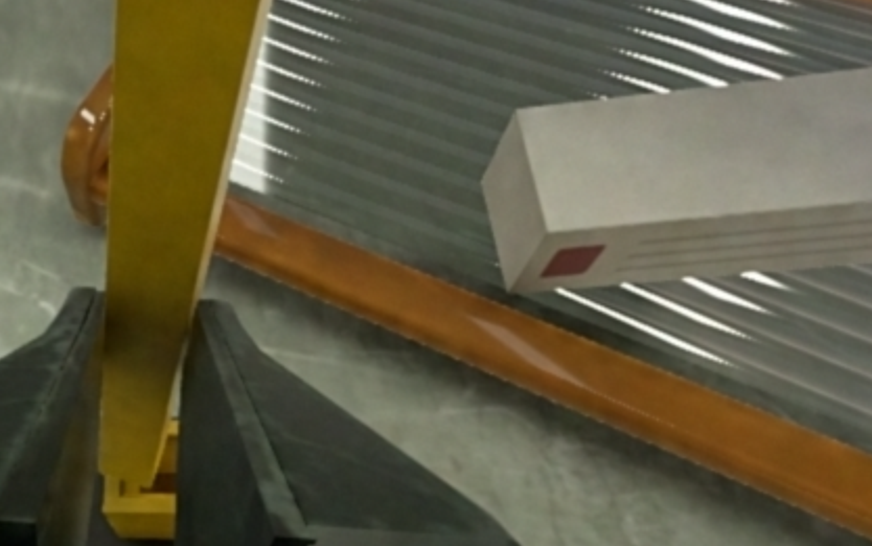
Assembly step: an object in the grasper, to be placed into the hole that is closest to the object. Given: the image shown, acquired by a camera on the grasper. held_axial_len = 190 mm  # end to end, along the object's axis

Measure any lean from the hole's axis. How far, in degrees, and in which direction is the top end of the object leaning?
11° to the right
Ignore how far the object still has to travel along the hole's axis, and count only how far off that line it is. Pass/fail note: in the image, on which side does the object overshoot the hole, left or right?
Left
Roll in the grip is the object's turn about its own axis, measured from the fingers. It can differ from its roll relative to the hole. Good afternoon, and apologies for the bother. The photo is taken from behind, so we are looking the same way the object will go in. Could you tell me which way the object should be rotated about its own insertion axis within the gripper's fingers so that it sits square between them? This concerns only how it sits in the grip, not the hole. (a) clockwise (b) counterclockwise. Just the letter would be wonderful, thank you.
b
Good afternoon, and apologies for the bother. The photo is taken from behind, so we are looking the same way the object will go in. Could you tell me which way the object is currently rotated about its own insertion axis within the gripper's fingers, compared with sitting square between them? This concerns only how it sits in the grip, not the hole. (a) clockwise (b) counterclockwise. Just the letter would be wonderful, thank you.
a
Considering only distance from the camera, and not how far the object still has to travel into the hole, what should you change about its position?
Move it closer to the camera
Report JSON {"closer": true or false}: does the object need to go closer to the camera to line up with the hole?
{"closer": true}
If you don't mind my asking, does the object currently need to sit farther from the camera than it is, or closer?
closer
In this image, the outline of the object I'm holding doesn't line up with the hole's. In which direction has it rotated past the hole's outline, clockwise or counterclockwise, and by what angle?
Clockwise, 15°.
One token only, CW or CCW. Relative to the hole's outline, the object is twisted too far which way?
CW
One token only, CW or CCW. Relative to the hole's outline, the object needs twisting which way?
CCW
